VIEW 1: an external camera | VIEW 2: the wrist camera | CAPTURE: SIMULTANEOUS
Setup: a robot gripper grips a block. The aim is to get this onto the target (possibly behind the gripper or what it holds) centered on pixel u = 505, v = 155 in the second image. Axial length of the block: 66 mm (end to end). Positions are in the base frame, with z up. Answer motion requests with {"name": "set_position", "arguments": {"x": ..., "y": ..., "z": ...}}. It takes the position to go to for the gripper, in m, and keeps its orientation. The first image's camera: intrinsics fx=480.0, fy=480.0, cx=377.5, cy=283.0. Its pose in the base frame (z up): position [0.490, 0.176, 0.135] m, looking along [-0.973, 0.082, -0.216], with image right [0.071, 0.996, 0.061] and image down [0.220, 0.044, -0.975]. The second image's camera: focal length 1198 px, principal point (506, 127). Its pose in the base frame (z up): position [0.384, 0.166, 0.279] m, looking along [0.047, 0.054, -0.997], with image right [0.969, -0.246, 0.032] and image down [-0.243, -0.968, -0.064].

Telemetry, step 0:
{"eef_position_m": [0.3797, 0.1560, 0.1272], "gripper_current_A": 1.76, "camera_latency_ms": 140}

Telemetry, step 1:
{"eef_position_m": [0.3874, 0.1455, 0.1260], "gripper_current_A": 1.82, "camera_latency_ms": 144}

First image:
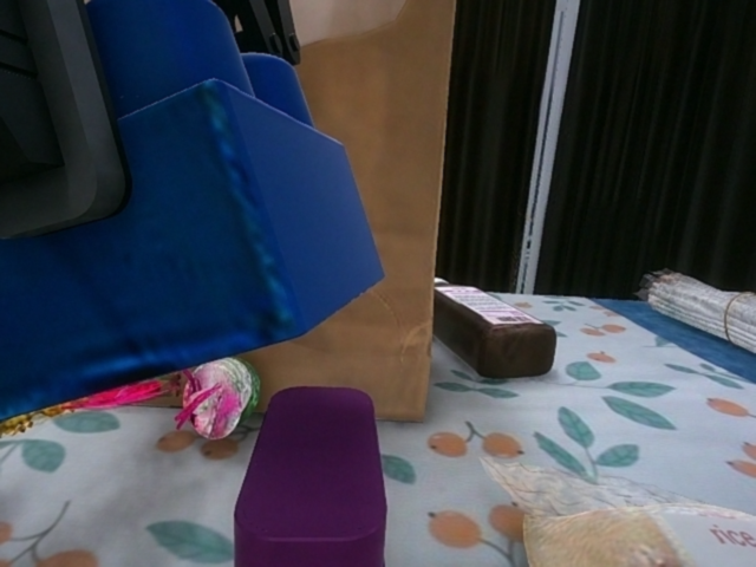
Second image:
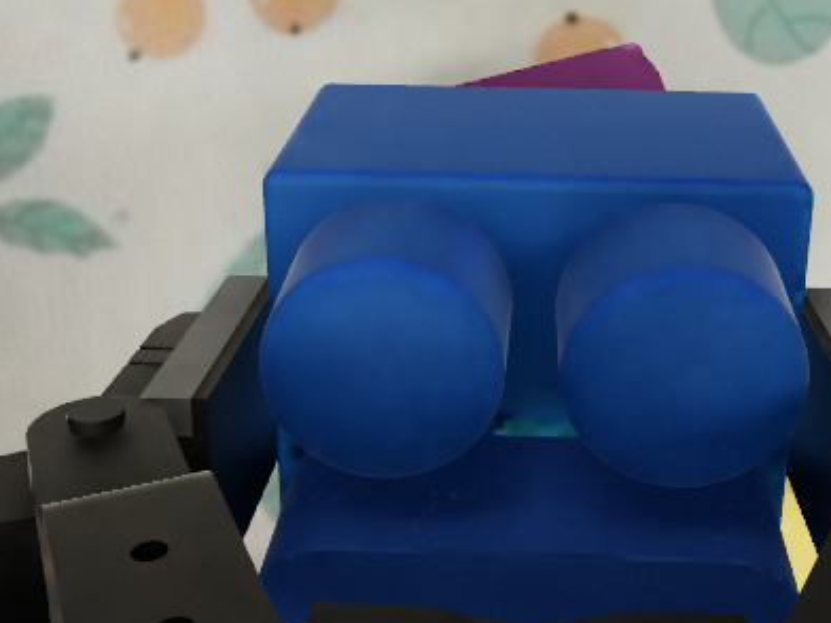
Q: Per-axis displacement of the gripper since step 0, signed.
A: [0.0077, -0.0105, -0.0012]

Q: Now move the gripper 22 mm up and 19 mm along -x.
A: {"name": "set_position", "arguments": {"x": 0.3684, "y": 0.1455, "z": 0.1480}}

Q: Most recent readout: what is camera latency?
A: 144 ms

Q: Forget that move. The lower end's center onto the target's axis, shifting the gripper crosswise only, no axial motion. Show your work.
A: Now at [0.3874, 0.1455, 0.1260]
Move by [0.0015, 0.0210, 0.0000]
x: 0.3874 + 0.0015 = 0.3889
y: 0.1455 + 0.0210 = 0.1665
z: 0.1260 + 0.0000 = 0.1260
Answer: {"name": "set_position", "arguments": {"x": 0.3889, "y": 0.1665, "z": 0.1260}}
